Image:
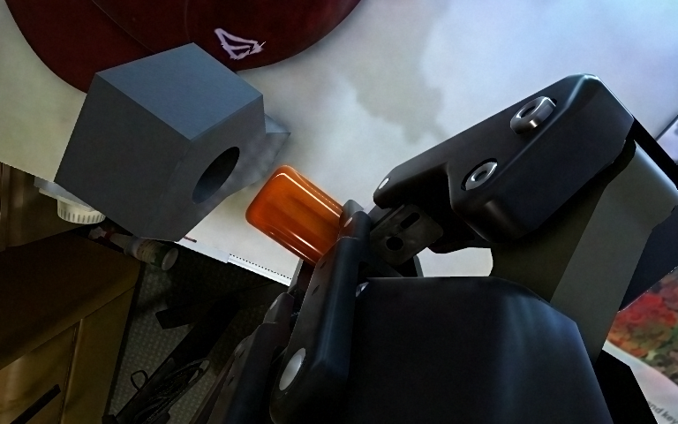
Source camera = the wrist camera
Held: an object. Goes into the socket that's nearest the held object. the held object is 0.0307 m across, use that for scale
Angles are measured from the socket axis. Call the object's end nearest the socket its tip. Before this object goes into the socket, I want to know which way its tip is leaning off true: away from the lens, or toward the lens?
Toward the lens
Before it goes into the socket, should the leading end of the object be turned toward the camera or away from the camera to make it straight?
away
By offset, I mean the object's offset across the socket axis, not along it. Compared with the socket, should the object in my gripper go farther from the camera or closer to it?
It should go farther from the camera.
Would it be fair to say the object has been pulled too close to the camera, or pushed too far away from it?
pulled
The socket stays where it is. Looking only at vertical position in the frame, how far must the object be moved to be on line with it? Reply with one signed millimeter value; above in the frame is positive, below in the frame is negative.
-7 mm
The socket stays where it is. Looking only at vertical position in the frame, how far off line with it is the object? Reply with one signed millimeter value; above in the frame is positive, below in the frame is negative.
+7 mm
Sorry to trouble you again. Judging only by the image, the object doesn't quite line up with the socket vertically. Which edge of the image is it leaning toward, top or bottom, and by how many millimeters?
Top, 7 mm
